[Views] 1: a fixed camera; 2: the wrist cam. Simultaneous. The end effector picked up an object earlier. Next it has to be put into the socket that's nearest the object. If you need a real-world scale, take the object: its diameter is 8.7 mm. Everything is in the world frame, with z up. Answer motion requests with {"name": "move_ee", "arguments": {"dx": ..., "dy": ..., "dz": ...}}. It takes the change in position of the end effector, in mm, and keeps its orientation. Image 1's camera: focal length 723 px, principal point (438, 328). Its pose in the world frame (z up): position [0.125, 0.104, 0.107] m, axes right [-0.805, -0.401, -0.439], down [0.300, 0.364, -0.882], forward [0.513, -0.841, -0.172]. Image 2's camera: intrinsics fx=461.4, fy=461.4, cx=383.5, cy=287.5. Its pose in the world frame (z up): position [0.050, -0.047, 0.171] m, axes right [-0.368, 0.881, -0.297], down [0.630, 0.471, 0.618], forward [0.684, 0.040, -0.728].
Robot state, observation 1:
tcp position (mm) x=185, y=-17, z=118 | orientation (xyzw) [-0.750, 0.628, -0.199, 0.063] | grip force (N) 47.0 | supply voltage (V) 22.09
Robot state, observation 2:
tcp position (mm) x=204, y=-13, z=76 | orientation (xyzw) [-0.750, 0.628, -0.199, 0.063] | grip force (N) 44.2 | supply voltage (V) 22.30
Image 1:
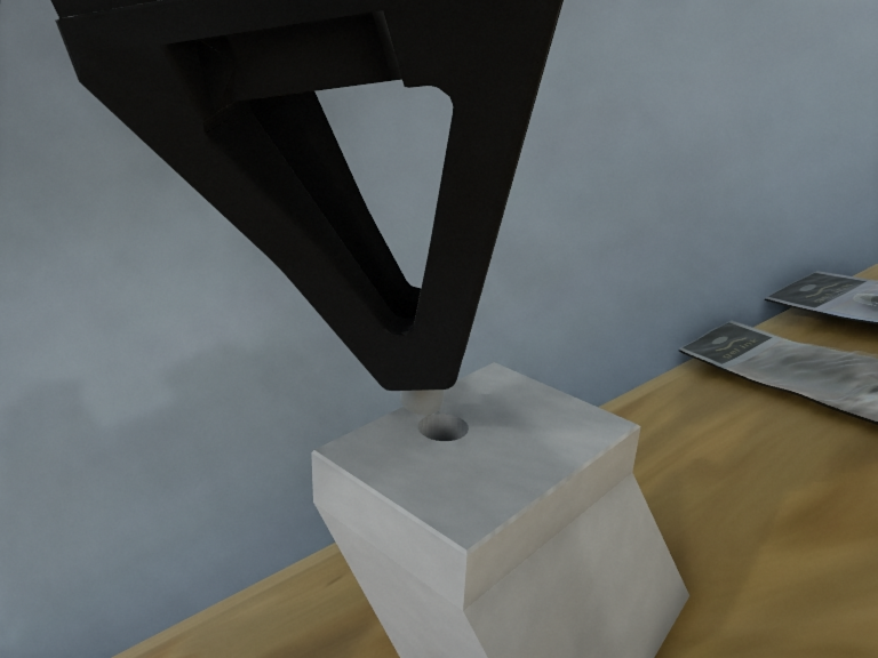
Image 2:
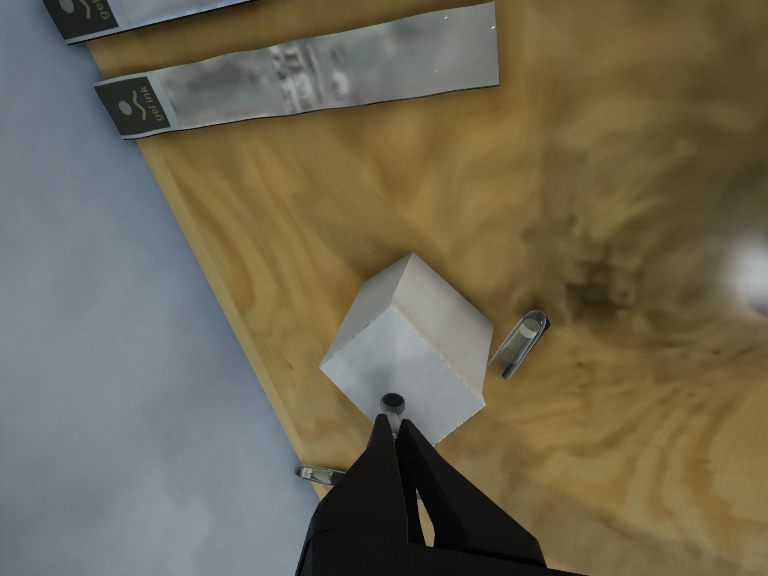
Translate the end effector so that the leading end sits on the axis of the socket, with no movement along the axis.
{"name": "move_ee", "arguments": {"dx": -4, "dy": -1, "dz": -3}}
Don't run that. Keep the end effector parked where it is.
{"name": "move_ee", "arguments": {"dx": 0, "dy": 0, "dz": 0}}
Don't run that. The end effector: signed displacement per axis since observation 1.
x=19, y=4, z=-42
